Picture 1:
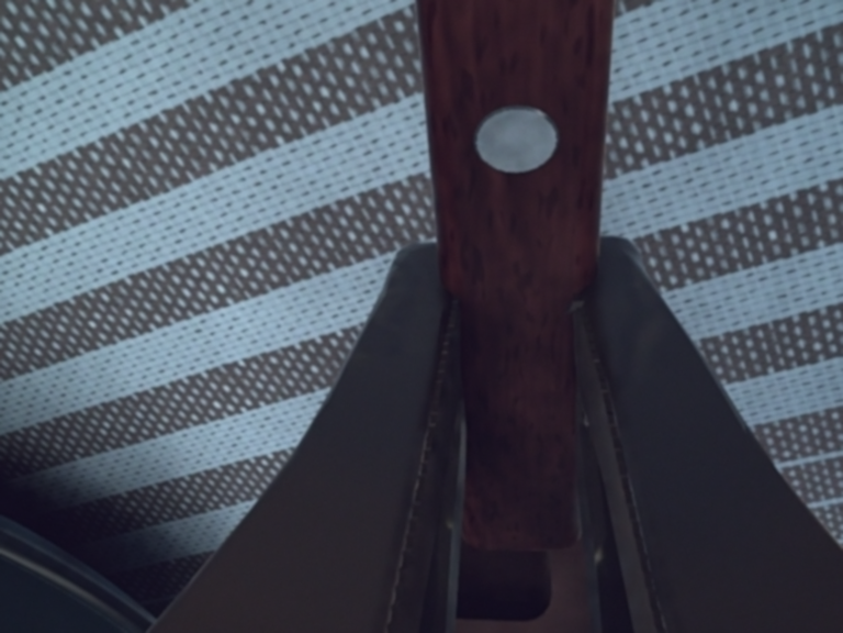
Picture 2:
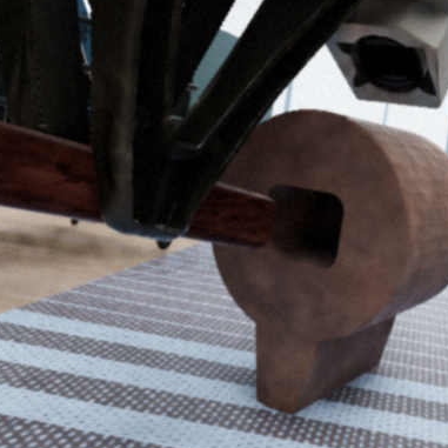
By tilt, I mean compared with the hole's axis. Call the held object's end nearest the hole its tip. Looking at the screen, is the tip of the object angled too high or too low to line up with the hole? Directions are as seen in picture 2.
Too low
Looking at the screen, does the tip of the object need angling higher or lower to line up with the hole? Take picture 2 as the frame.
Higher
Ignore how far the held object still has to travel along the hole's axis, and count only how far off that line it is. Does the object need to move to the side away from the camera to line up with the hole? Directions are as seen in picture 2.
No
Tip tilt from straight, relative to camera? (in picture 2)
3° away from the camera.
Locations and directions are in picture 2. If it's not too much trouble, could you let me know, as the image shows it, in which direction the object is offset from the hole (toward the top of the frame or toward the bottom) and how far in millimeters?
Toward the top of the frame, 2.0 mm
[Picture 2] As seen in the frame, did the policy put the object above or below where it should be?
Above
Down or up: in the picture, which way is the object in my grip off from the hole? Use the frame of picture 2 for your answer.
up
